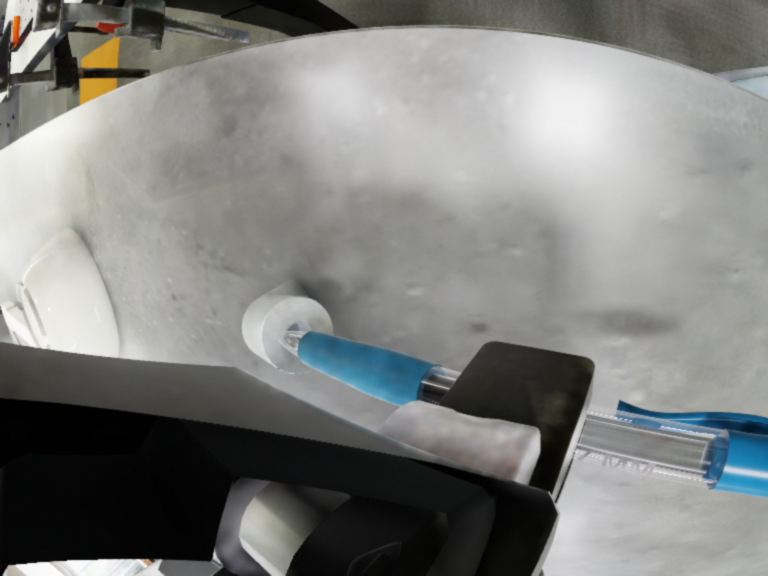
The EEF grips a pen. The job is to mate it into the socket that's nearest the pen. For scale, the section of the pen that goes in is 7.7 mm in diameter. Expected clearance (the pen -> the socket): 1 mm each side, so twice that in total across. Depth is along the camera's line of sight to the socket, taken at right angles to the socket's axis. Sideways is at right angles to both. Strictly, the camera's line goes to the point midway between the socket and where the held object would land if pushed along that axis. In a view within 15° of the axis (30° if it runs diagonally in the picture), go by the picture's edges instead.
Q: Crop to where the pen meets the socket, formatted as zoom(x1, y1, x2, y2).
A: zoom(240, 270, 370, 400)
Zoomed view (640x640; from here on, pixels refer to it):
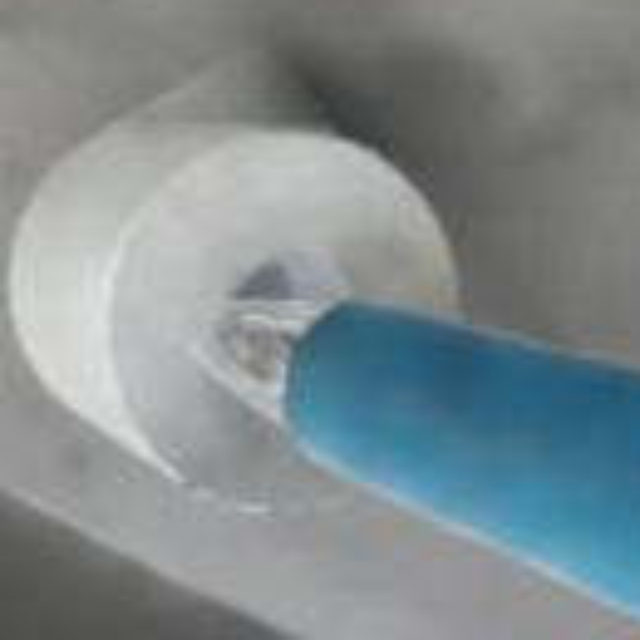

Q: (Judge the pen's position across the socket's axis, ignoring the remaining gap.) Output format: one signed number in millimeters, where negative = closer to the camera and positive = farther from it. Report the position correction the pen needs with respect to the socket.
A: 6.0

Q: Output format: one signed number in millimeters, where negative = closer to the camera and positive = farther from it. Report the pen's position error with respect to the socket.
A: -6.0

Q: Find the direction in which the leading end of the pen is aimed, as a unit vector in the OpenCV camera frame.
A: [-0.76, -0.12, 0.64]

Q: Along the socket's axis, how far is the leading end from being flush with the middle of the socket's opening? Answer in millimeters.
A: 2.0 mm

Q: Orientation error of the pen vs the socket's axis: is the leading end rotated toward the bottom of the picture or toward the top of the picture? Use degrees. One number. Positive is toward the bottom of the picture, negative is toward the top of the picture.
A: 0

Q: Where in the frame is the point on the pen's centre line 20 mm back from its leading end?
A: [413, 406]

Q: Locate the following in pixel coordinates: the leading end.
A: [207, 328]

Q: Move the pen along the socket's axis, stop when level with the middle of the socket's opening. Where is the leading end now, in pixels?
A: [197, 324]

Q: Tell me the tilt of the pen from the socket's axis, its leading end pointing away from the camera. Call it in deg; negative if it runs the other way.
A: -17

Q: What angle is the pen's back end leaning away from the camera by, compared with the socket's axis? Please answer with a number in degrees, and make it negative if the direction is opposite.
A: 17

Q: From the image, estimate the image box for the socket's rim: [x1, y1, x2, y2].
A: [221, 249, 357, 396]

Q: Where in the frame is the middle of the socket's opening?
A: [290, 323]

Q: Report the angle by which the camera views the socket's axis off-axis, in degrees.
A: 22
